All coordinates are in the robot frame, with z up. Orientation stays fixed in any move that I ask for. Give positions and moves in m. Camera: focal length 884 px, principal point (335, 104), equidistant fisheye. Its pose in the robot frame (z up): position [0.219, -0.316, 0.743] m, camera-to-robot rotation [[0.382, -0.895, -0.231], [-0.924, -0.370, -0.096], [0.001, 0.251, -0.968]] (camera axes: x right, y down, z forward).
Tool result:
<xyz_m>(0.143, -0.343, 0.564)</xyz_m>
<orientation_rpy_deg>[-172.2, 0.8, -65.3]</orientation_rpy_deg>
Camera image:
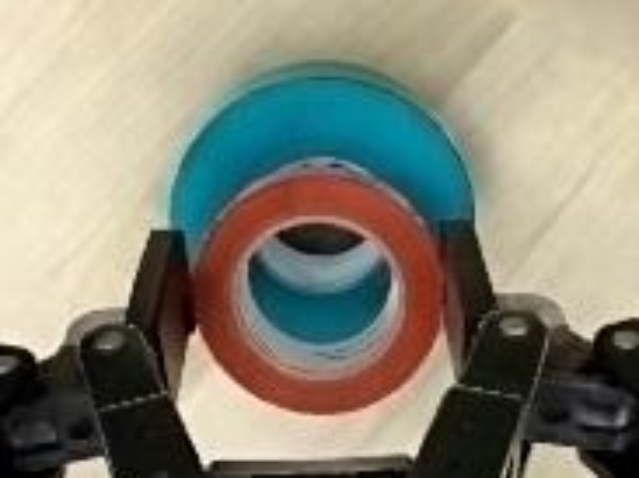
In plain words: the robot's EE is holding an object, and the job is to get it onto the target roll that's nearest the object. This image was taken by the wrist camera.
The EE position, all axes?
(0.143, -0.343, 0.564)
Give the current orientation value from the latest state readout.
[-172.2, 0.8, -65.3]
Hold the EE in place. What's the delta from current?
(0.000, 0.000, 0.000)
